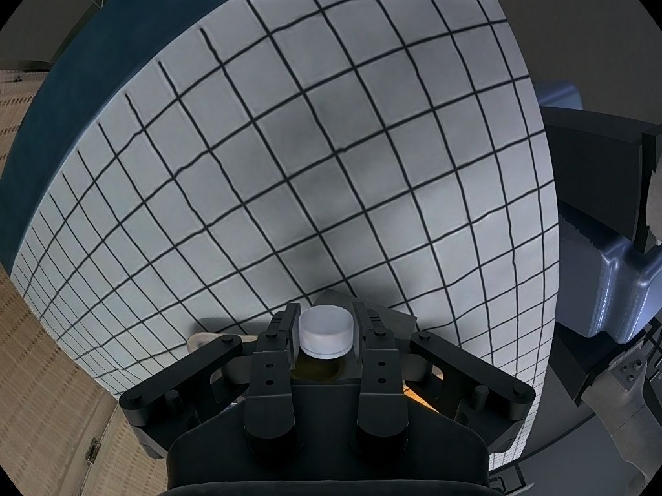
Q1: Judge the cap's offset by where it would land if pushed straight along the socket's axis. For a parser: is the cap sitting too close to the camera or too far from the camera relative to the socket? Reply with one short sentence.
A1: It is too far from the camera.
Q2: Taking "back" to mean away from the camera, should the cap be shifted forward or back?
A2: forward
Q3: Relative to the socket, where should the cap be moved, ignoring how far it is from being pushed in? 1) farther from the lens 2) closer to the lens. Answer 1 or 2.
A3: 2
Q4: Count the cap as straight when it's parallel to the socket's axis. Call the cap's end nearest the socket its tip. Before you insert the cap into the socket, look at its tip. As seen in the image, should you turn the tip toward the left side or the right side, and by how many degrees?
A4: The left side, 7 degrees
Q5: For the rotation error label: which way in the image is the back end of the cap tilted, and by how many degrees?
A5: Left, 7°
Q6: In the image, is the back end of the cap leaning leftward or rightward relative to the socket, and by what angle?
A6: Leftward, 7°
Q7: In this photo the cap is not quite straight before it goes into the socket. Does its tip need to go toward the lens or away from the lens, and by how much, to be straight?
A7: Away from the lens, 8°
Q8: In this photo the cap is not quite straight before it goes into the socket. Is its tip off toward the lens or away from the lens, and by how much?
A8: Toward the lens, 8°
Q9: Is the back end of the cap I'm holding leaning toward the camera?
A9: No.
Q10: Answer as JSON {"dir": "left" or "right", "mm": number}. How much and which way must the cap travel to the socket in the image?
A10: {"dir": "left", "mm": 6.2}
